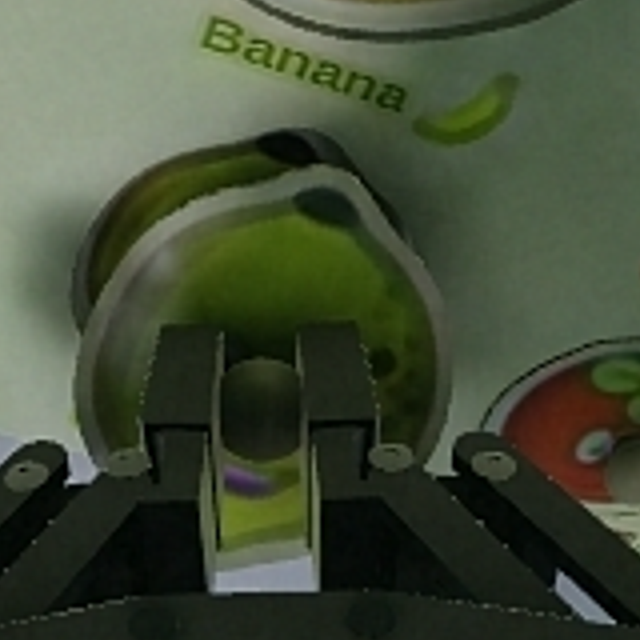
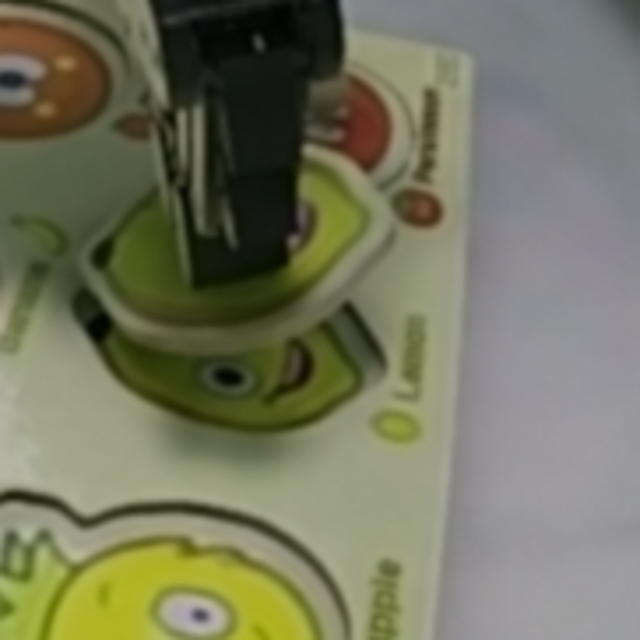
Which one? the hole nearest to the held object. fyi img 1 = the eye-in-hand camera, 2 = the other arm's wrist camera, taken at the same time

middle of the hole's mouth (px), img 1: (243, 301)
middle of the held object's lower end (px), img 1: (263, 378)
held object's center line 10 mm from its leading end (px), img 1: (263, 407)
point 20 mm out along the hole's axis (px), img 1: (241, 402)
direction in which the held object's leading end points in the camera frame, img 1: [-0.06, -0.33, 0.94]
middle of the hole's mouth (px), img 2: (231, 331)
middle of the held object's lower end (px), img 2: (238, 251)
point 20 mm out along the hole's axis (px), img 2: (248, 245)
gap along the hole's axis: 16 mm
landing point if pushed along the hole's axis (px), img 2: (225, 321)
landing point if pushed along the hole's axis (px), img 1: (263, 297)
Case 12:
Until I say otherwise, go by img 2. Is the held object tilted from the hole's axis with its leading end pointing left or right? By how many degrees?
24 deg right
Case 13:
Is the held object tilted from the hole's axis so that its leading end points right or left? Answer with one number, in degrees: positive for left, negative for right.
-24
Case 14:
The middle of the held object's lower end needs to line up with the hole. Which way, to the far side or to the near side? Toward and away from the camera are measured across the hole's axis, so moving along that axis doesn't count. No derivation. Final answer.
near side
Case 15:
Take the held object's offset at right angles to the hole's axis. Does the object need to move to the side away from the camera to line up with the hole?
No
